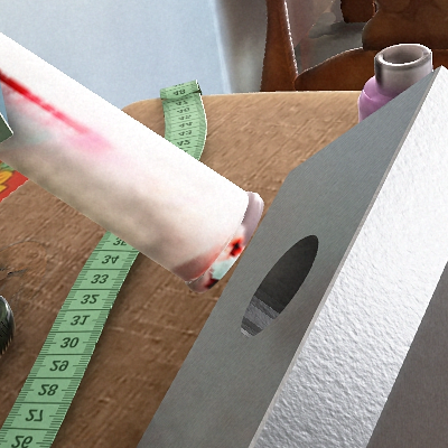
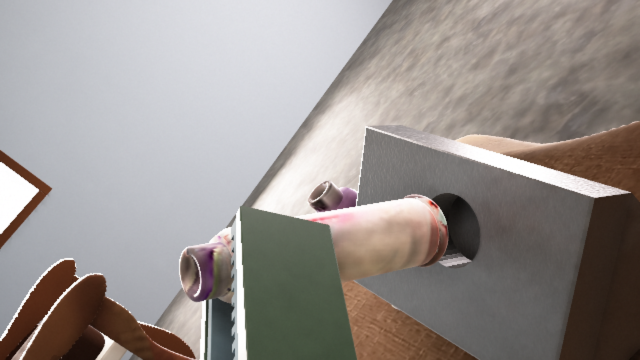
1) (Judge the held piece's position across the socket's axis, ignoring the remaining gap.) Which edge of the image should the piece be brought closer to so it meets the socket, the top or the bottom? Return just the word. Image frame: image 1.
bottom

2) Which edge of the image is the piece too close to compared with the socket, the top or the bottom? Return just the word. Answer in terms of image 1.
top

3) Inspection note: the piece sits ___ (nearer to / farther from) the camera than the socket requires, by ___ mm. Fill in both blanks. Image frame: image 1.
Nearer to, 1.6 mm
